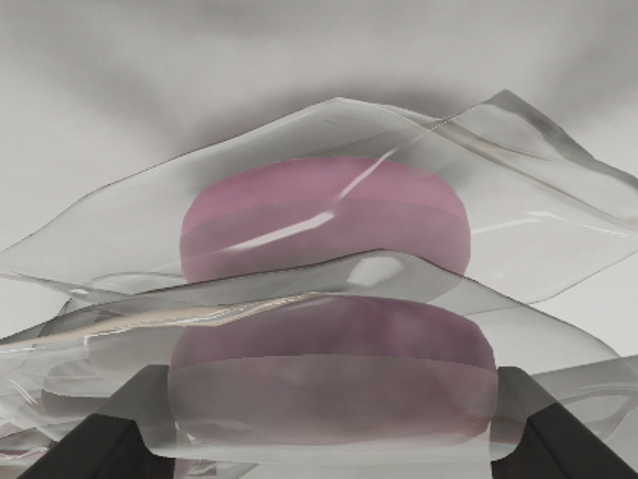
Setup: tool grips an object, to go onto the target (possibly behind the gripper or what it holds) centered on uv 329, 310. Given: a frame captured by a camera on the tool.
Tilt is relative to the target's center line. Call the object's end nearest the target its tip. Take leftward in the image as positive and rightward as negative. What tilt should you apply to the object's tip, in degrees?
3°
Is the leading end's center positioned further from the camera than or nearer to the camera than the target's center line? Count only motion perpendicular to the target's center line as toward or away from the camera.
Nearer
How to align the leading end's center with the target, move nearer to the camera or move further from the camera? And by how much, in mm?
Further, 6.6 mm
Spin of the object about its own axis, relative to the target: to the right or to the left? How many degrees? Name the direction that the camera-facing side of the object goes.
Right, 2°
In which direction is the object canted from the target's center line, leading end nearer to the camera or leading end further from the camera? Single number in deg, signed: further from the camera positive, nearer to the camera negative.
0
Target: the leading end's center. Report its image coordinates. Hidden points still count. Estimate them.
(334, 309)
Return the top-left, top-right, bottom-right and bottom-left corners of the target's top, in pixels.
(77, 315), (360, 240), (563, 305), (311, 351)
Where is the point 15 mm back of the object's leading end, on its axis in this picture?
(334, 428)
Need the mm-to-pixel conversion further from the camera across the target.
1.5
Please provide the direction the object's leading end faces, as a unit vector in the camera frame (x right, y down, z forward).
[0.00, -0.92, 0.40]
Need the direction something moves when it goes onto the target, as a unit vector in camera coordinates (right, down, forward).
[-0.05, -0.92, 0.40]
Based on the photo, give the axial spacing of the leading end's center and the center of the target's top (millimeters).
1.3 mm
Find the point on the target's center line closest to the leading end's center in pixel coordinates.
(330, 319)
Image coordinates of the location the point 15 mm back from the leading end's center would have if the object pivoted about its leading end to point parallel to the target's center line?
(340, 428)
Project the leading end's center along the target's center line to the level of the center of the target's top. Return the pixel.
(334, 299)
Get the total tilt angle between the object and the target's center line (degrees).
3°
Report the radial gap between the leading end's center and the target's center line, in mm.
6.7 mm
